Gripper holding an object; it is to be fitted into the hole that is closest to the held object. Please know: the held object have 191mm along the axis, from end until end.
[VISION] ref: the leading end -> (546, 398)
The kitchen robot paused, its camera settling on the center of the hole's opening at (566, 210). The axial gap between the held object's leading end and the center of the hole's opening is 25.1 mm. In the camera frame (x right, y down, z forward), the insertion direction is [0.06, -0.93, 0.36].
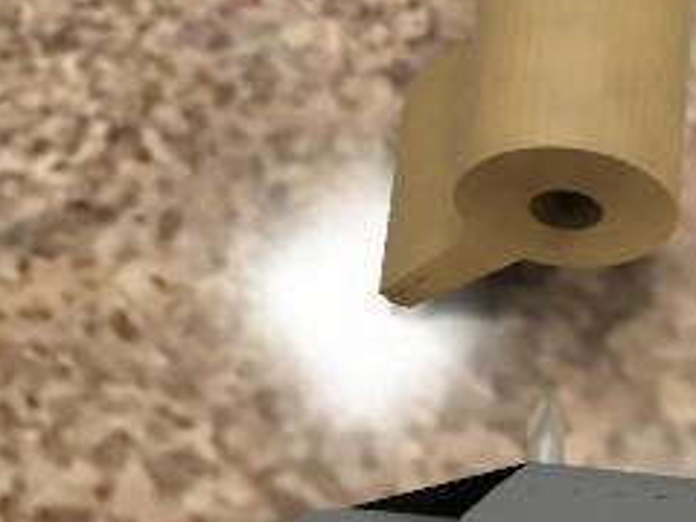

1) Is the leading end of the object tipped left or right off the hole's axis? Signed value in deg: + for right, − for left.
-2.9

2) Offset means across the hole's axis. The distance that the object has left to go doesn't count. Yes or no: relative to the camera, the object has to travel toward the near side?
Yes

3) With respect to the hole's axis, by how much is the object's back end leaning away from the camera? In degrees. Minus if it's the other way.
-17.2

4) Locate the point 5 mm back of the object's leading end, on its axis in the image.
(546, 426)

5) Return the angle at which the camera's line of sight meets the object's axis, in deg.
47.9°

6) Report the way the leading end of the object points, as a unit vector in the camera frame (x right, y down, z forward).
[-0.03, -0.79, 0.61]

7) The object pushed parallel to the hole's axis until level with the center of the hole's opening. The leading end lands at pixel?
(561, 237)

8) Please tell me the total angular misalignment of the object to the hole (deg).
17.4°
